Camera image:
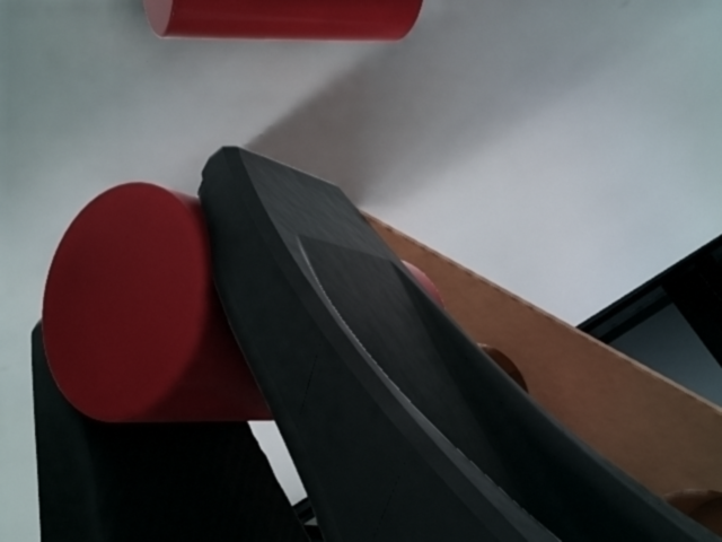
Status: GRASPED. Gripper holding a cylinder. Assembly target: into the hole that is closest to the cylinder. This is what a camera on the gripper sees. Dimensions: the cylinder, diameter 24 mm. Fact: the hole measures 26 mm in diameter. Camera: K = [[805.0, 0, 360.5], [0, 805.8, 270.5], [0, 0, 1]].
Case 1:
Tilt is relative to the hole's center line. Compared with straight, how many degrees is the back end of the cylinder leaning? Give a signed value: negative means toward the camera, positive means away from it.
-4°
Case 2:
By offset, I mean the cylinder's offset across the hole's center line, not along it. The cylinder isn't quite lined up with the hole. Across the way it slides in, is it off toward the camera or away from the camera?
toward
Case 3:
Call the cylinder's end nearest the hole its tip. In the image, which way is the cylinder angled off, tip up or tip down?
Tip up
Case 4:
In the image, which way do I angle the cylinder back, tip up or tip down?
Tip down
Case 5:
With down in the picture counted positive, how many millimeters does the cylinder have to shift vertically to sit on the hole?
8 mm
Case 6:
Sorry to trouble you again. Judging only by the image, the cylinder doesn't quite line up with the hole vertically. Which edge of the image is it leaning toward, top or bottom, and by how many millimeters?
Top, 8 mm
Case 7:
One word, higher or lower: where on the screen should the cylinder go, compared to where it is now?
lower
